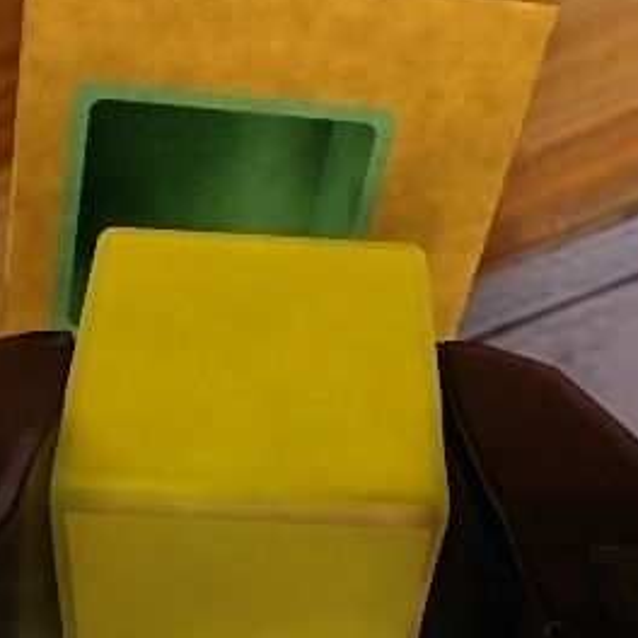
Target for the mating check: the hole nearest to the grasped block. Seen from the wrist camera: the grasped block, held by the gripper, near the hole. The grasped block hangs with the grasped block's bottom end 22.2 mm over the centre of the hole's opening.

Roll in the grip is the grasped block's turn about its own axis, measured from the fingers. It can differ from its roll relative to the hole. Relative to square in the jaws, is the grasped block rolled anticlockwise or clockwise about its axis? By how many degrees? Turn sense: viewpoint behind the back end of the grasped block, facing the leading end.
anticlockwise, 1°
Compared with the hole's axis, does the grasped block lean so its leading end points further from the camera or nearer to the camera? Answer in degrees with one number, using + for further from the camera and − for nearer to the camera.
-7
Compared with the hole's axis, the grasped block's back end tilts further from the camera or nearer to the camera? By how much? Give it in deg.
further, 7°
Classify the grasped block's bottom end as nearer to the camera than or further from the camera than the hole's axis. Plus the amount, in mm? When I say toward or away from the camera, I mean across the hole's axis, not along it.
nearer, 2.0 mm
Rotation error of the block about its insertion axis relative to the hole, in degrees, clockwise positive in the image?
-7
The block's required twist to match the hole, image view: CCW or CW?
CW
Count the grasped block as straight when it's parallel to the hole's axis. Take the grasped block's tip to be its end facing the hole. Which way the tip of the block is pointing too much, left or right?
It points too much to the right.
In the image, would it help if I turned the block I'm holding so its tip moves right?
No
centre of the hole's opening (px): (217, 228)
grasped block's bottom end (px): (257, 333)
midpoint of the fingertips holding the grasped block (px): (251, 429)
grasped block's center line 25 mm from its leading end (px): (245, 555)
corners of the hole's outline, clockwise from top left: (90, 97), (379, 124), (325, 339), (66, 326)
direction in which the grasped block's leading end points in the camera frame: [0.02, -0.64, 0.77]
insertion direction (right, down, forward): [-0.14, -0.52, 0.84]
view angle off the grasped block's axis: 47°
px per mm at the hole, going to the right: 8.6
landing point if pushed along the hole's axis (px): (234, 211)
